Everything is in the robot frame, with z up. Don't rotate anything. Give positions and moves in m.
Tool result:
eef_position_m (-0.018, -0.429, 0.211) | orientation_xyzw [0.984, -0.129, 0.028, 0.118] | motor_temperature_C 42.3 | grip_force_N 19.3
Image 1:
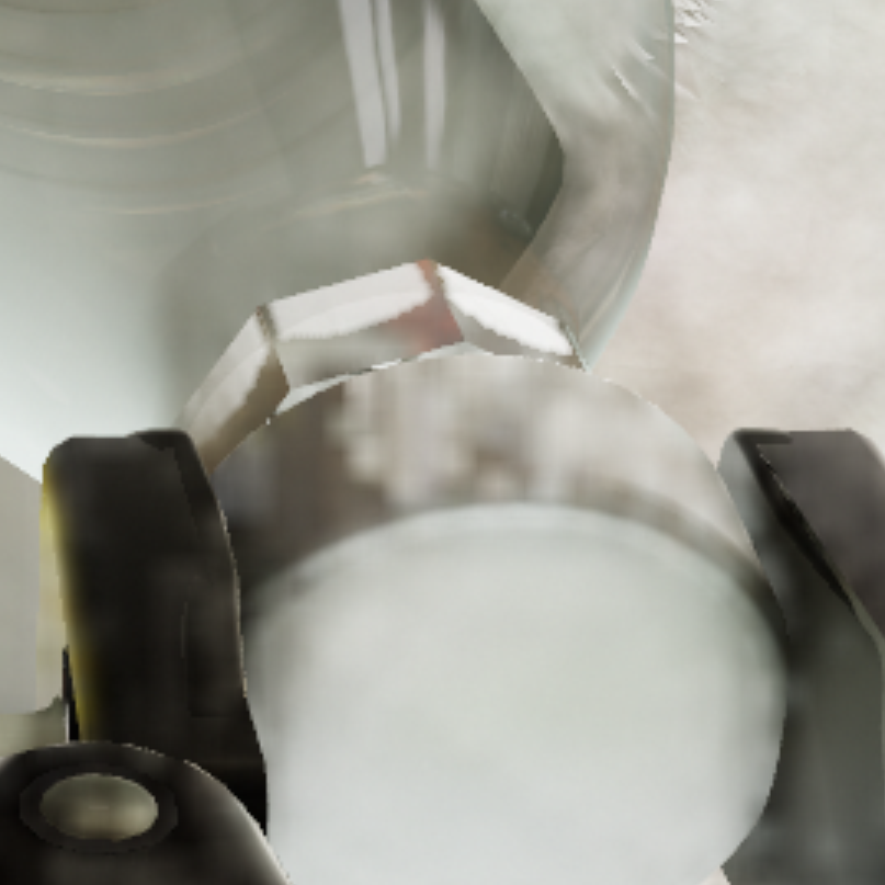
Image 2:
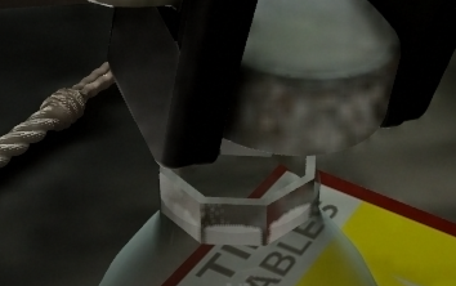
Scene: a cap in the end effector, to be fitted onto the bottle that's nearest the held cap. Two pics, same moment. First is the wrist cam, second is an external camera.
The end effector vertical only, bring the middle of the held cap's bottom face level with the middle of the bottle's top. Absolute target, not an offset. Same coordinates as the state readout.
(-0.018, -0.429, 0.195)
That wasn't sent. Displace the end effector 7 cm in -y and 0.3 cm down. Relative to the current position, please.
(0.000, -0.070, -0.003)
